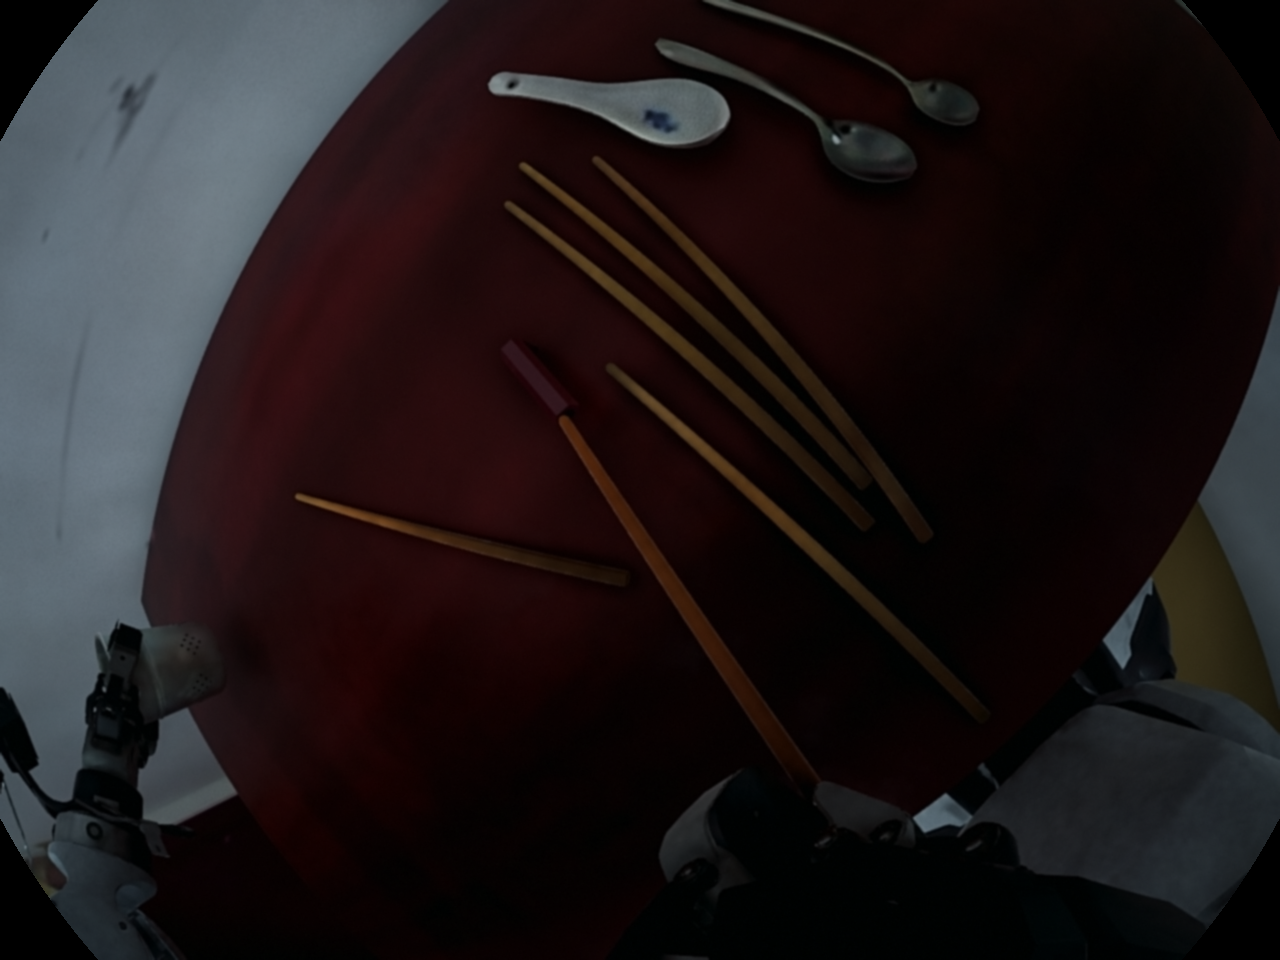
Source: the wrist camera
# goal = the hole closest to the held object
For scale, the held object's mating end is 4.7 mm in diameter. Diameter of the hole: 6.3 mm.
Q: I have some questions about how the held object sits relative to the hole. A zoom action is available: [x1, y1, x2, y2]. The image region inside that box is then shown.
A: [520, 380, 620, 480]
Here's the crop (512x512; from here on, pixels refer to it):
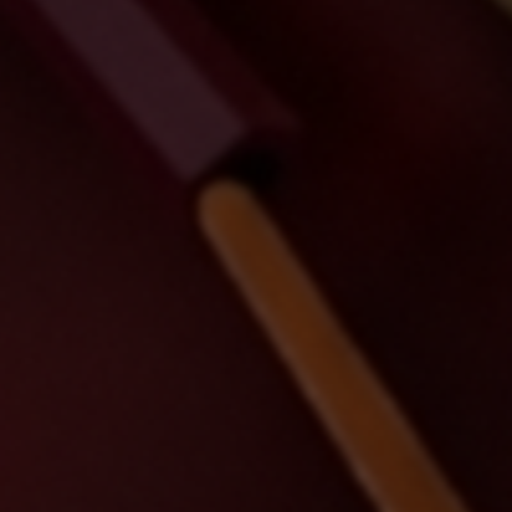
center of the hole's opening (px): [245, 181]
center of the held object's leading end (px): [217, 195]
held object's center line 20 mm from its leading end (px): [334, 375]
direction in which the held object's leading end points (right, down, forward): [-0.51, -0.73, 0.46]
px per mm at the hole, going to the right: 12.5
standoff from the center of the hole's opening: 2.1 mm
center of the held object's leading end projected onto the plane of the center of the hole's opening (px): [203, 178]
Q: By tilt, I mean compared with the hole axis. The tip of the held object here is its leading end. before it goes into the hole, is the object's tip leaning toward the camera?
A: no
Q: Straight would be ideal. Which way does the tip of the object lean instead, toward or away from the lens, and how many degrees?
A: Away from the lens, 6°
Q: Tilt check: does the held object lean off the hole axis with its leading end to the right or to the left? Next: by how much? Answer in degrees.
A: right, 6°
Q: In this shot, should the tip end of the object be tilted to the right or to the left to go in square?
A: It should be tilted to the left.
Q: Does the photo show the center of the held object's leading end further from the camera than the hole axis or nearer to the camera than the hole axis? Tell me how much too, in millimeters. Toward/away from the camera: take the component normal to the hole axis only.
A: nearer, 4.4 mm
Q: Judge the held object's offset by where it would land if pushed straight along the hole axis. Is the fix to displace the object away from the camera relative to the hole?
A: Yes
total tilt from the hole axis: 8°
